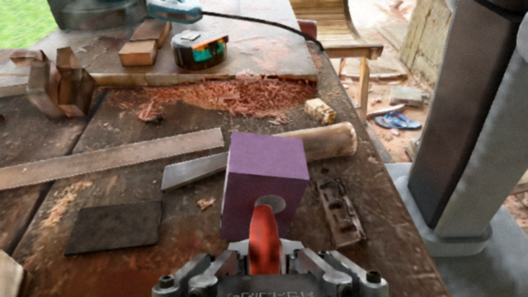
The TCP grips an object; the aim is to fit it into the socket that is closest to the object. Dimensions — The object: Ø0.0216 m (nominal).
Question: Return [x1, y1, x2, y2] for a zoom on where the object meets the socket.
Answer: [210, 157, 350, 297]
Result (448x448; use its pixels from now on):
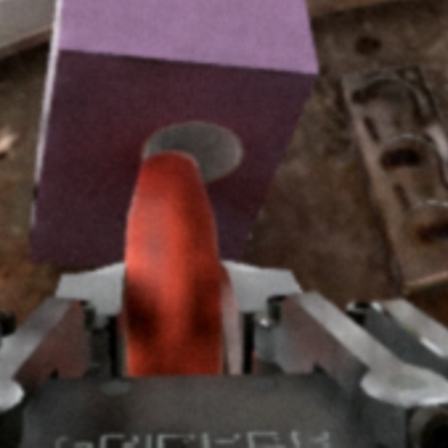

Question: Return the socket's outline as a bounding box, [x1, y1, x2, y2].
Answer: [143, 124, 240, 182]

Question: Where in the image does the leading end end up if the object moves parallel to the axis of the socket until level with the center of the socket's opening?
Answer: (168, 155)

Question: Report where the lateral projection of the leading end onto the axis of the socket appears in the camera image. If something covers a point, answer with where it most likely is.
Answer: (192, 163)

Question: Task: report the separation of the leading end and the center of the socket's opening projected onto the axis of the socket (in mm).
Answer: 2.8

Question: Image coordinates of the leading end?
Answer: (169, 164)

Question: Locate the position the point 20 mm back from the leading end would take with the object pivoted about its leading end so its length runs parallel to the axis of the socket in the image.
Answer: (171, 234)

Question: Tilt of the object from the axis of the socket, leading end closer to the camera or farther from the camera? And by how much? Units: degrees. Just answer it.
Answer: 6.6° closer

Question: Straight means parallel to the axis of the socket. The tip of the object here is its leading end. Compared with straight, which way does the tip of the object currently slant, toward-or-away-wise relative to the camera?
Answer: Toward the camera

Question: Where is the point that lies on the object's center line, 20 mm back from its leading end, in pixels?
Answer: (171, 239)

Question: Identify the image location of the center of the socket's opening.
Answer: (192, 154)

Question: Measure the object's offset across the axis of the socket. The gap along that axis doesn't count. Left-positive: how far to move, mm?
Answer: -5.9 mm

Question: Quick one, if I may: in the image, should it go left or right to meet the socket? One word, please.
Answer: right
